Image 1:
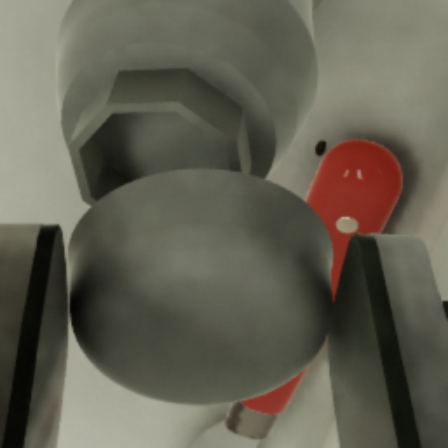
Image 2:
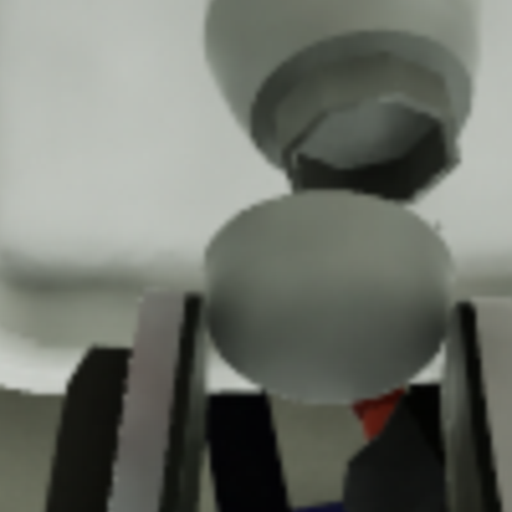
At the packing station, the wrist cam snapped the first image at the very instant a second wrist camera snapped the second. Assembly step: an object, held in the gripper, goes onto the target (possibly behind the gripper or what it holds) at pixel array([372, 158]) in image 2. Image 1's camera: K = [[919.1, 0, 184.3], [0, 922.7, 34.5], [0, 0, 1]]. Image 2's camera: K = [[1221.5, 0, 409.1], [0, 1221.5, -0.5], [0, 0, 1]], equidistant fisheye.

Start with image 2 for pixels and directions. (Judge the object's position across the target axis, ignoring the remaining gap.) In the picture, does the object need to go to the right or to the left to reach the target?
It needs to go to the right.
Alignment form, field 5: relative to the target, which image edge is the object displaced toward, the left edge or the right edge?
Left edge
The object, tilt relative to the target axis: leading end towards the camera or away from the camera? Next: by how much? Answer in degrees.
away, 6°
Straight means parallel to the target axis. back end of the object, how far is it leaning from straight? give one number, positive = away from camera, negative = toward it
-6°
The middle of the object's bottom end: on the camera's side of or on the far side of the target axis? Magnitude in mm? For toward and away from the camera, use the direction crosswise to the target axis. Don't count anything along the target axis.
far side, 0.6 mm
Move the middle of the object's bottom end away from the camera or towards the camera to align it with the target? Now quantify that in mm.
towards, 0.6 mm
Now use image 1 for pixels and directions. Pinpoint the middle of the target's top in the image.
(156, 173)
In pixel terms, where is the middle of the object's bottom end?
(200, 263)
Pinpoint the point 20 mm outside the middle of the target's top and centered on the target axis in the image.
(123, 290)
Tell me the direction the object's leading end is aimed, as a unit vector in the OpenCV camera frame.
[0.00, -0.60, 0.80]
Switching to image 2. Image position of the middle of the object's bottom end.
(328, 277)
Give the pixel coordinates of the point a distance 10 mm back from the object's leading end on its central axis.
(327, 344)
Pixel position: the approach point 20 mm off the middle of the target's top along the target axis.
(401, 285)
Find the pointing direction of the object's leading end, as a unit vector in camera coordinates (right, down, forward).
[-0.04, -0.60, 0.80]
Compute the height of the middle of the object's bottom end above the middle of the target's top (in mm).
16.3 mm
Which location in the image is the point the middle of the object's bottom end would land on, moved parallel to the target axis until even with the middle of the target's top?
(309, 174)
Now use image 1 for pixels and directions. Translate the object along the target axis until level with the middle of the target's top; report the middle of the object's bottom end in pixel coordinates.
(218, 169)
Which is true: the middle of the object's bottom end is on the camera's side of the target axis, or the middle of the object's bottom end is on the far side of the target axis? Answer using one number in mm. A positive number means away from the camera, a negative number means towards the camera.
-3.2
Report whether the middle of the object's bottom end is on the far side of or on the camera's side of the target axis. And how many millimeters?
camera's side, 3.2 mm
